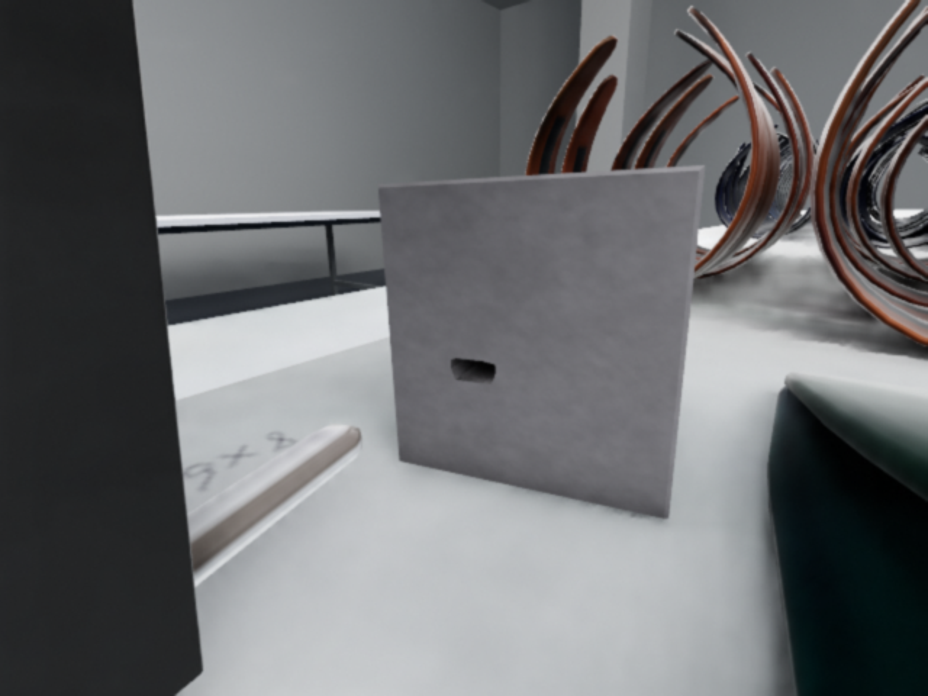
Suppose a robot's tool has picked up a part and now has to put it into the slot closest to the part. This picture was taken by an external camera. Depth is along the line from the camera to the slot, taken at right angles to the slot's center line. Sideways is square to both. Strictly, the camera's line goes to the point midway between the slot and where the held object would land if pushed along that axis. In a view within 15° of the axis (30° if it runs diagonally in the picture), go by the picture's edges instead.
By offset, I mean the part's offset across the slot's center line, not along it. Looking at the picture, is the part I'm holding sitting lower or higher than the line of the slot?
higher
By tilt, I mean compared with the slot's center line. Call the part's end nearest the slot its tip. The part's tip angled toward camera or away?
toward
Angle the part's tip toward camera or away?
away
